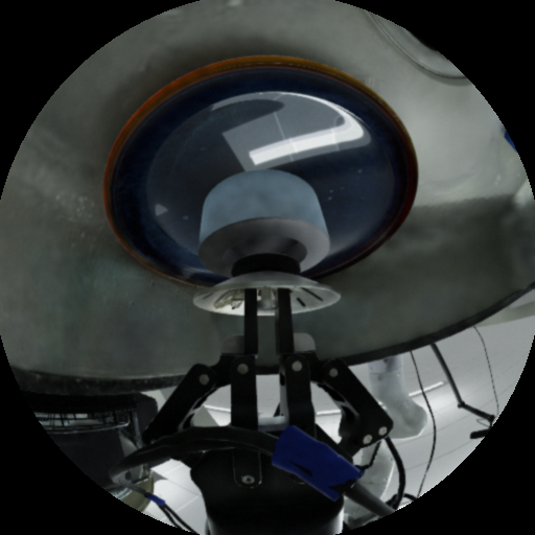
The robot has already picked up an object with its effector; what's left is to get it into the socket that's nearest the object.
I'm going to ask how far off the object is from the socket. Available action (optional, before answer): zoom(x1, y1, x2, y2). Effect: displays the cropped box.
zoom(190, 180, 340, 330)
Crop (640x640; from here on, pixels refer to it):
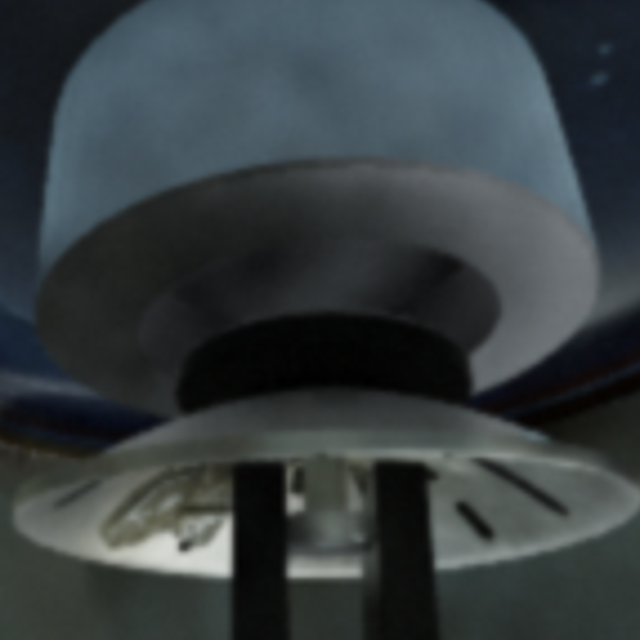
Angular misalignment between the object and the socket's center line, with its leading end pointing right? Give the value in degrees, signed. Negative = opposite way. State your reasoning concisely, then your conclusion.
Leading end at (323, 358)
20 mm back along its center line: (327, 494)
If it were straight, that would be at (335, 492)
The difference has a component of 8.3 px left
At about 7.39 px/mm, that's 8.3 / 7.39 = 1.1 mm
Its back end leans asin(1.1 / 20) = 3° that way, so its leading end points right
So: 3
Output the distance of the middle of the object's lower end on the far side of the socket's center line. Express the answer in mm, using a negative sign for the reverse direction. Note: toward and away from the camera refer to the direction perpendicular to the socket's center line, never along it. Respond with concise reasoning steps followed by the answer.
Leading end at (323, 358), socket at (321, 336)
Gap along the axis ≈ 2.4 mm
Pushed straight in, it lands at (321, 343)
Its miss has a component of 7.5 px away from the camera
Scale that way ≈ 2.95 px/mm
Offset = 7.5 / 2.95 = 2.5 mm
So: 2.5
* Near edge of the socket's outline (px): (312, 239)
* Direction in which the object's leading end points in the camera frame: [-0.03, -0.93, 0.37]
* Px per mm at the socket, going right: 7.0
